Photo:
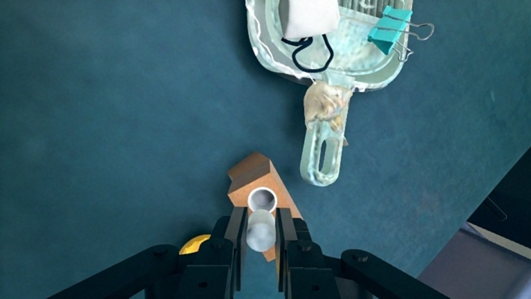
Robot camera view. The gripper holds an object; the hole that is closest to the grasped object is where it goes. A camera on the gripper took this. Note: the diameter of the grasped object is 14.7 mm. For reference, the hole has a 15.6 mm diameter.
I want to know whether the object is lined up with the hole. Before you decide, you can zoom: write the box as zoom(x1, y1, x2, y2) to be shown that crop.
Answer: zoom(210, 150, 310, 250)
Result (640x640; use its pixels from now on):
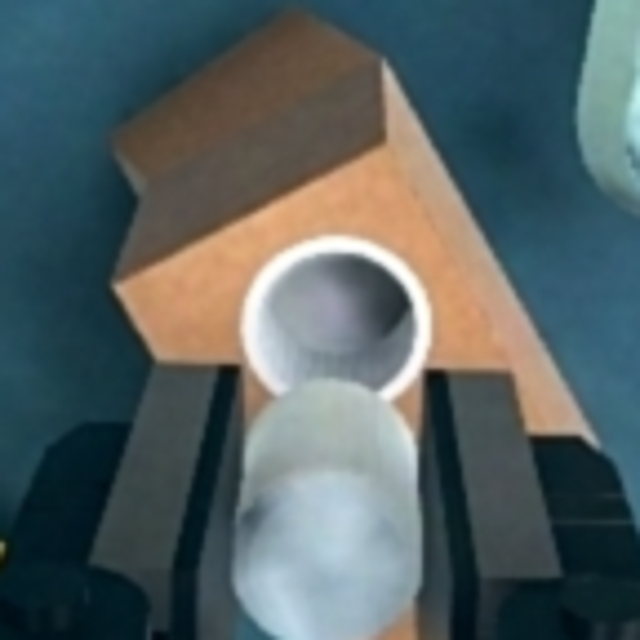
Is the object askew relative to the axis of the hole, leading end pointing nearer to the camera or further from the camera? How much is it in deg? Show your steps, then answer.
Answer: Leading end at (329, 457)
20 mm back along its center line: (326, 558)
If it were straight, that would be at (325, 572)
The difference has a component of 13.5 px nearer to the camera
At about 12.28 px/mm, that's 13.5 / 12.28 = 1.1 mm
Its tail end leans asin(1.1 / 20) = 3° that way, so its leading end points further from the camera
=> 3 degrees further
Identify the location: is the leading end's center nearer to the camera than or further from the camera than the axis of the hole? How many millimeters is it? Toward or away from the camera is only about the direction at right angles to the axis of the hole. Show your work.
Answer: Leading end at (329, 457), hole at (336, 327)
Gap along the axis ≈ 26.1 mm
Pushed straight in, it lands at (333, 343)
Its miss has a component of 15.6 px further from the camera
Scale that way ≈ 9.64 px/mm
Offset = 15.6 / 9.64 = 1.6 mm
=> 1.6 mm further
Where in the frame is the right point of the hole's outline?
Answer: (416, 330)
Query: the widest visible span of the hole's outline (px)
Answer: 159
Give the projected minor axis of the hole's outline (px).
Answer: 150
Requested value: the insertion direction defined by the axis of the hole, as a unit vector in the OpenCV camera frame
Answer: [0.00, -0.20, 0.98]
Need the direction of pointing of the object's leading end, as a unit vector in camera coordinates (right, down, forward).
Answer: [0.00, -0.15, 0.99]
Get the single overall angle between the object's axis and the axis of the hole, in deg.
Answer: 3
